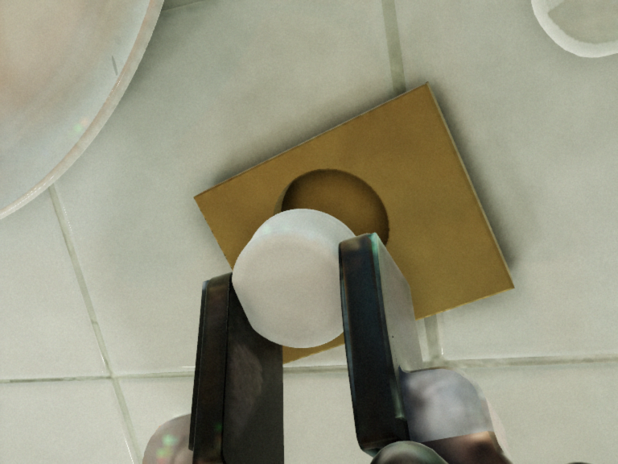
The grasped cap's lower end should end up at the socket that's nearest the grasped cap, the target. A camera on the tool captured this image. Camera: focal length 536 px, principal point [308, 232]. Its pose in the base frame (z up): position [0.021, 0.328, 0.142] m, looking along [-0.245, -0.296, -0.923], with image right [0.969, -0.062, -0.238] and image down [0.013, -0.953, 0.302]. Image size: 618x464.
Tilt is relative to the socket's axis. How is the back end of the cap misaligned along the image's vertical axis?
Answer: Tilted down
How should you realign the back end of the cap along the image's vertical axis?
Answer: Tilt it up
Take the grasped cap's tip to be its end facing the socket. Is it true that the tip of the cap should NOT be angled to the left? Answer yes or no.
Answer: yes
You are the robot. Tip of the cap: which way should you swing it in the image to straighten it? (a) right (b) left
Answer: a
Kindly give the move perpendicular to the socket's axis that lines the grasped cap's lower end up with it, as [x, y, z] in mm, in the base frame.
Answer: [-0.6, 0.4, 0.0]
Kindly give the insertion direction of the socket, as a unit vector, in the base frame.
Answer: [0.00, 0.00, -1.00]
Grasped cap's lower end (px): [306, 266]
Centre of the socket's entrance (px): [329, 227]
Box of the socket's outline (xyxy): [272, 168, 388, 282]
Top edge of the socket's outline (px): [330, 168]
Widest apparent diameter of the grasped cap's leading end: 122 px
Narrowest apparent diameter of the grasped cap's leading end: 109 px
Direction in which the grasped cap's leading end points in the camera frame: [0.20, -0.34, 0.92]
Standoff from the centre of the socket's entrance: 26.9 mm
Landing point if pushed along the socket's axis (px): [331, 228]
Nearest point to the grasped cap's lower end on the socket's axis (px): [303, 264]
